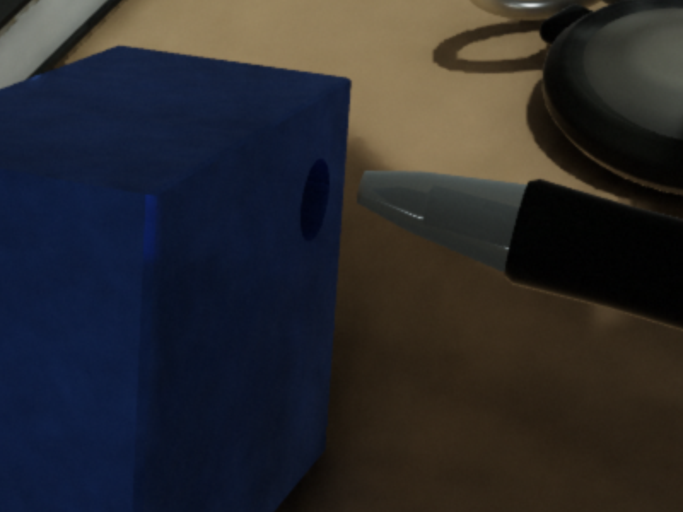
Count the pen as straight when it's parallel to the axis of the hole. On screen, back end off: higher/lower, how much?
Lower, 5°
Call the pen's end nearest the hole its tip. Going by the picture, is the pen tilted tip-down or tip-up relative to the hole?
tip-up
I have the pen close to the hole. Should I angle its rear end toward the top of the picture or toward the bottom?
Top
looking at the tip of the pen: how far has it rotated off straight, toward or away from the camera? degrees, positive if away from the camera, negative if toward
-7°
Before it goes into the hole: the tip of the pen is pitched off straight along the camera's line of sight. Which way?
Toward the lens
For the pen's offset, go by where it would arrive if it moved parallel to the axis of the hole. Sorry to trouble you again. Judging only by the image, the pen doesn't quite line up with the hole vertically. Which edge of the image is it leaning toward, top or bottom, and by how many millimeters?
Top, 2.2 mm
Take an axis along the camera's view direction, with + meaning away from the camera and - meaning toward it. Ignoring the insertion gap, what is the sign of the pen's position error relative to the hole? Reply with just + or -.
+
